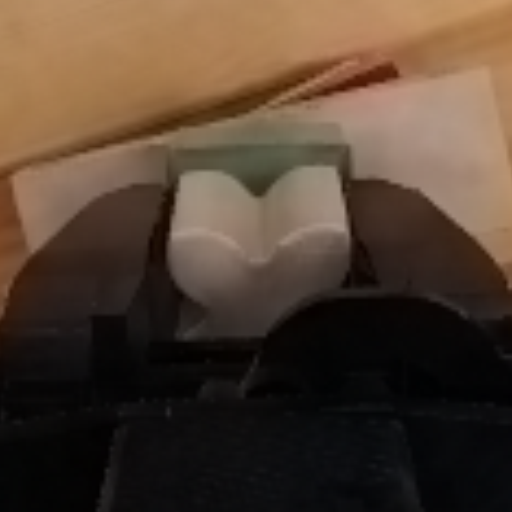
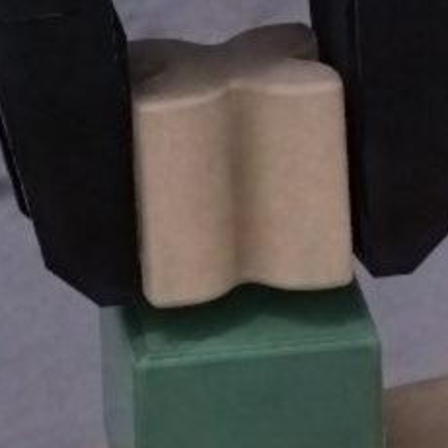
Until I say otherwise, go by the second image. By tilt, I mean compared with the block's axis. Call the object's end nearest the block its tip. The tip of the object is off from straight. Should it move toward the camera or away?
away

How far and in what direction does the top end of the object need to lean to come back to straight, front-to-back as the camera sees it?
10° toward the camera

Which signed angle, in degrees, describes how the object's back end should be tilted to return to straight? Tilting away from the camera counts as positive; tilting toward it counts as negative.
-10°

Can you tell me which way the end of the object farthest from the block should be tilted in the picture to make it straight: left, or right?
Right
